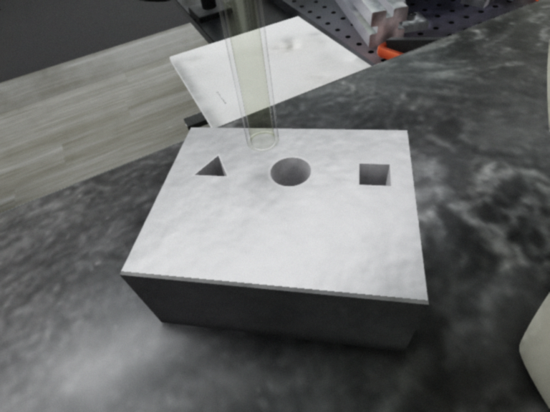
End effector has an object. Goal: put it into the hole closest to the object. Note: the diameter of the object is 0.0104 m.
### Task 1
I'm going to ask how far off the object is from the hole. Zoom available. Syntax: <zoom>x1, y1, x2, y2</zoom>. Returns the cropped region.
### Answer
<zoom>160, 30, 370, 240</zoom>
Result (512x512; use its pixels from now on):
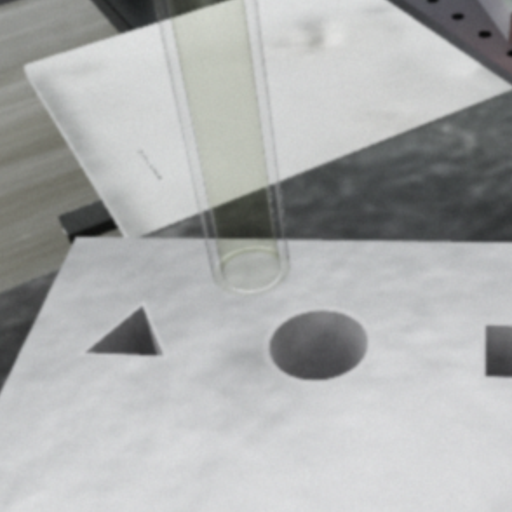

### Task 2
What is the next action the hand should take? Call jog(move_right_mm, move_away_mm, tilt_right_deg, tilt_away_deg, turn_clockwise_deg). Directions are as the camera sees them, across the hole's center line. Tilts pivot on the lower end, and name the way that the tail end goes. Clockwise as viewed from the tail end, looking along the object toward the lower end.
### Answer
jog(7.7, -5.5, 0, 0, 0)
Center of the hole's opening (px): [318, 344]
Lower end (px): [251, 271]
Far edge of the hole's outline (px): [312, 311]
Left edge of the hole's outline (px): [269, 350]
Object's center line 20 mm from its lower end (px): [228, 137]
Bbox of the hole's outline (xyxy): [269, 310, 367, 380]
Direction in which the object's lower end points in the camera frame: [0.11, 0.64, 0.76]
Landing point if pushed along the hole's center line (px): [260, 324]
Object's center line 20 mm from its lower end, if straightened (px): [229, 137]
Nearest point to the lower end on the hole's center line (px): [313, 290]
